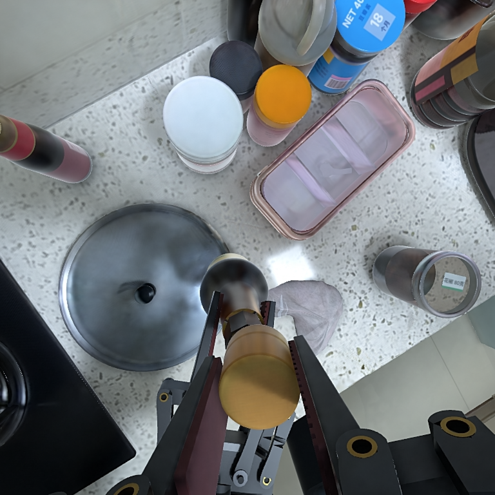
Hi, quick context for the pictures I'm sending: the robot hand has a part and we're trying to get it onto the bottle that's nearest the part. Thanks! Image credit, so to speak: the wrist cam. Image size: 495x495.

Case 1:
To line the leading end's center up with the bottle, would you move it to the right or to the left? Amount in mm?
4.0 mm left
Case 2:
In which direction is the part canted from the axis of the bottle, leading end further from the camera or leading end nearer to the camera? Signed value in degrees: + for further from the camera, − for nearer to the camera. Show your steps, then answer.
If it were straight, the part would be seen about 25° from end-on
It's seen about 27° from end-on
Its tail end leans 27 - 25 = 2° further from the camera, so its leading end points nearer to the camera
=> -2
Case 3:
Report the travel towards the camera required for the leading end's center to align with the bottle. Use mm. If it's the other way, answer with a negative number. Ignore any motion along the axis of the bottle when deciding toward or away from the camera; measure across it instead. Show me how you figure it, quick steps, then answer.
Leading end at (258, 354), bottle at (248, 346)
Gap along the axis ≈ 33.1 mm
Pushed straight on, it lands at (250, 331)
Its miss has a component of 13.1 px nearer to the camera
Scale that way ≈ 1.56 px/mm
Offset = 13.1 / 1.56 = 8.4 mm
=> -8.4
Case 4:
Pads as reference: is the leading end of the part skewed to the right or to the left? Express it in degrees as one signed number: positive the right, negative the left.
0
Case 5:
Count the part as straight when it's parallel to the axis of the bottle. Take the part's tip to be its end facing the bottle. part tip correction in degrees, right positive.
-8
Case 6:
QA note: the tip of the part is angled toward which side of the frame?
Right
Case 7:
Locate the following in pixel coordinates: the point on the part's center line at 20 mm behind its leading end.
(258, 376)
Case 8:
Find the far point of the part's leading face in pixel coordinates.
(266, 384)
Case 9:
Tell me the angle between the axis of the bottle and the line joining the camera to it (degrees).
23
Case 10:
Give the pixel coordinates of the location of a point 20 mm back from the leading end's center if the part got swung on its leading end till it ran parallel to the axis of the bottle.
(264, 374)
